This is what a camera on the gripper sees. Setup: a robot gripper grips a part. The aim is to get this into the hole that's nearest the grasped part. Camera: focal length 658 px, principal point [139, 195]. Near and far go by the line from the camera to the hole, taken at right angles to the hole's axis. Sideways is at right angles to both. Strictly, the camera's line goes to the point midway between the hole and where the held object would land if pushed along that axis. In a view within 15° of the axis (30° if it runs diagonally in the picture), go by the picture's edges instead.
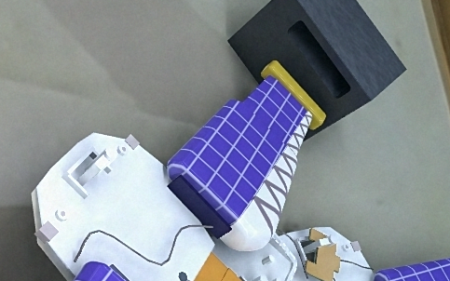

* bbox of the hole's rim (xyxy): [285, 18, 352, 100]
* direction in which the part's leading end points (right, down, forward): [0.43, -0.53, 0.73]
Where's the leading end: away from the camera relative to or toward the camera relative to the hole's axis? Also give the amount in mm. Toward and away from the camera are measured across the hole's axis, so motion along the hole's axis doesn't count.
away, 17 mm
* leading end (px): [296, 91]
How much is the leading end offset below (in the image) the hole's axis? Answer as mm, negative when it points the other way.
6
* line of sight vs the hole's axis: 36.0°
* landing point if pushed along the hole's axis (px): [303, 85]
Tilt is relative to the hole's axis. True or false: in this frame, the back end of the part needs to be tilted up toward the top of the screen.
True
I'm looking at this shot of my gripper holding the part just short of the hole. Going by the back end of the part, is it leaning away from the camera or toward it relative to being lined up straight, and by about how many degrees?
Toward the camera, 12.4°
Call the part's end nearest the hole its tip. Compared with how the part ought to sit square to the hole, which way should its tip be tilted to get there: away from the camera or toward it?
Toward it
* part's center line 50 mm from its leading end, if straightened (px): [241, 132]
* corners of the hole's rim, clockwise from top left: [285, 31], [300, 18], [352, 89], [336, 100]
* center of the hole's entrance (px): [318, 59]
